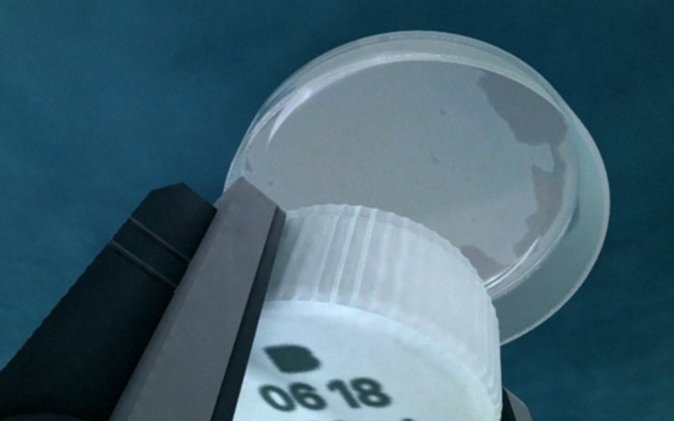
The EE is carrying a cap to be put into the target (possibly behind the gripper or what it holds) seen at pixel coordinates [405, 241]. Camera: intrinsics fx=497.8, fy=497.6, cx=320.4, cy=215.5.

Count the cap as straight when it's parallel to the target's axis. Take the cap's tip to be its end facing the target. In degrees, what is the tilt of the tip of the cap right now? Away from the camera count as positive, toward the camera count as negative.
-4°

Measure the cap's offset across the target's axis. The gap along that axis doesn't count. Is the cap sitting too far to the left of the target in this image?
Yes

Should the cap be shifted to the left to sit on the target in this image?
No

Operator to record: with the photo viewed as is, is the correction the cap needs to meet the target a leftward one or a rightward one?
Rightward

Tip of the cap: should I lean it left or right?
Left.

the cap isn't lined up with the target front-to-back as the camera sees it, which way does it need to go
forward, toward the camera

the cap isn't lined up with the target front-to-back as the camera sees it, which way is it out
back, away from the camera

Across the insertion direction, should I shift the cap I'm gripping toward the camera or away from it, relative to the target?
I should shift it toward the camera.
